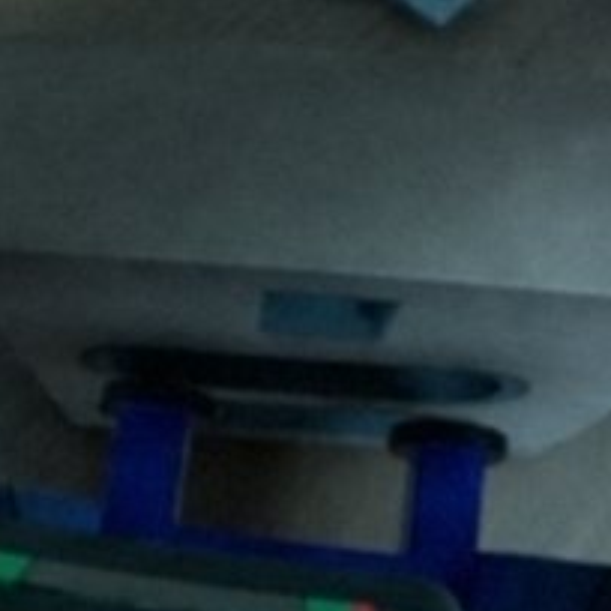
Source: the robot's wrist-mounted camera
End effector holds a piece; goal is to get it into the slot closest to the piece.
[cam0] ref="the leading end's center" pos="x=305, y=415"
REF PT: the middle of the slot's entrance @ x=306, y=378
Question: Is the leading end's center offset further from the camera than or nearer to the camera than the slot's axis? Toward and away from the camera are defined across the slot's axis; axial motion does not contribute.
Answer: Nearer
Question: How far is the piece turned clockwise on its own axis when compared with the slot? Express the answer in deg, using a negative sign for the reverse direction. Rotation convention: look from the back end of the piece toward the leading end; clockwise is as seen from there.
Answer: 0
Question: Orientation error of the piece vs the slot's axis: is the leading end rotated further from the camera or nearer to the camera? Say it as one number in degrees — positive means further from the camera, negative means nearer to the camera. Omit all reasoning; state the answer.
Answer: 0
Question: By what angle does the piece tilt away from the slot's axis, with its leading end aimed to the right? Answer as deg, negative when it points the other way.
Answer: 4
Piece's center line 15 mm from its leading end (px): x=294, y=498
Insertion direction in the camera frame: [0.08, -0.95, 0.29]
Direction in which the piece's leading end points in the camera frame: [0.14, -0.95, 0.29]
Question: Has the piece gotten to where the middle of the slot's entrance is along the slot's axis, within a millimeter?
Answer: No
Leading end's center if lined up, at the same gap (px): x=303, y=429
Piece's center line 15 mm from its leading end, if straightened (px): x=300, y=499
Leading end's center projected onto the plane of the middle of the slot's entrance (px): x=308, y=361
